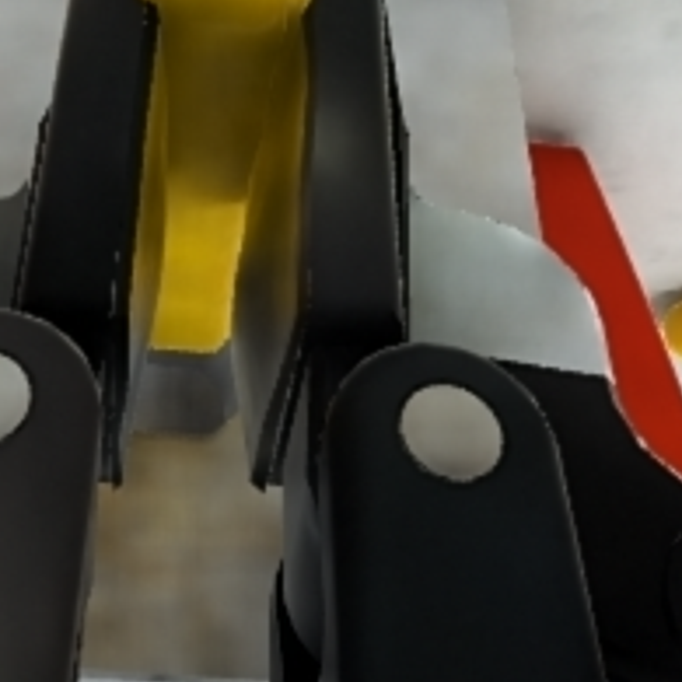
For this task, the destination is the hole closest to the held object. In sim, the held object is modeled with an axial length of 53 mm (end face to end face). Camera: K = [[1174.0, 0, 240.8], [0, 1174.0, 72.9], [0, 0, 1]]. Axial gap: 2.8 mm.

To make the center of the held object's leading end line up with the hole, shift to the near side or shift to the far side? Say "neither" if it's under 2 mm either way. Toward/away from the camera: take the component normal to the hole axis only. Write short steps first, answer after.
Leading end at [182, 300], hole at [173, 361]
Gap along the axis ≈ 2.8 mm
Pushed straight in, it lands at [180, 313]
Its miss has a component of 48.4 px to the far side
Scale that way ≈ 8.67 px/mm
Offset = 48.4 / 8.67 = 5.6 mm
Answer: near side
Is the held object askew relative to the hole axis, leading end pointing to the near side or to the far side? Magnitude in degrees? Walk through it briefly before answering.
Leading end at [182, 300]
30 mm back along its center line: [206, 128]
If it were straight, that would be at [216, 128]
The difference has a component of 2.0 px to the near side
At about 9.3 px/mm, that's 2.0 / 9.3 = 0.2 mm
Its rear end leans asin(0.2 / 30) = 0° that way
Answer: 0°
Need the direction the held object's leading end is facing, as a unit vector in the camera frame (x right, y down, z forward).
[-0.11, 0.64, 0.76]
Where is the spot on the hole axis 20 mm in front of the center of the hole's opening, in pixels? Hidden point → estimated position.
[193, 262]
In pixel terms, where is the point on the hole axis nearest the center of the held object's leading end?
[176, 349]
